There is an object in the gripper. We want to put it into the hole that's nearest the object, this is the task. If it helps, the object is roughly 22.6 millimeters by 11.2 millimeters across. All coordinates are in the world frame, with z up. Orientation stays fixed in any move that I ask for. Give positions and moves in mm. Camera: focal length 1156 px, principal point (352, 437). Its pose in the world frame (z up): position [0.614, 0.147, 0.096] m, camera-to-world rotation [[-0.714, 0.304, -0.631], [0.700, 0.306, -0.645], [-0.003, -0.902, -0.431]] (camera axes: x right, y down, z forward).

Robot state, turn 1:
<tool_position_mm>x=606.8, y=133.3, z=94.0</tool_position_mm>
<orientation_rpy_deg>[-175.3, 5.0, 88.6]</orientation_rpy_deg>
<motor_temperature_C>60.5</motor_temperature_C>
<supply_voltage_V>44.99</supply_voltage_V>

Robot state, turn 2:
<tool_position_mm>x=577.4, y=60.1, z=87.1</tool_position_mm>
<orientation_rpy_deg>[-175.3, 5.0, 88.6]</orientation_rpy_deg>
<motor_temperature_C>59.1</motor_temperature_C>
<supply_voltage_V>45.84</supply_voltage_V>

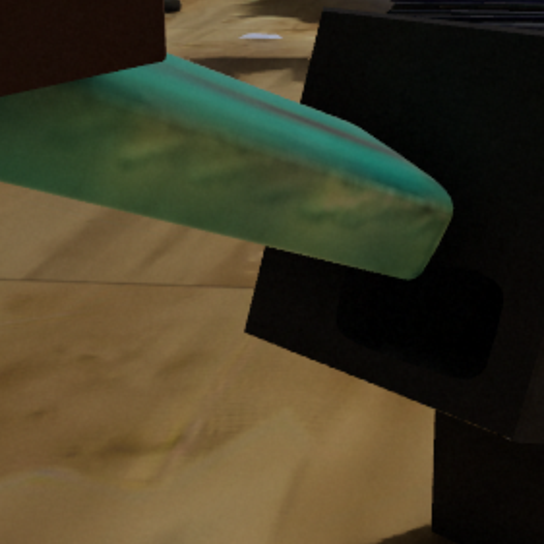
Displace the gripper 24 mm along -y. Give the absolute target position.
x=577.4, y=36.1, z=87.1
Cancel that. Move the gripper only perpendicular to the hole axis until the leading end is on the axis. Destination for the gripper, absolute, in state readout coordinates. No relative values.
x=581.1, y=66.0, z=77.2
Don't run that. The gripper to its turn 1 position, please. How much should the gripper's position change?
x=29.4, y=73.2, z=6.9
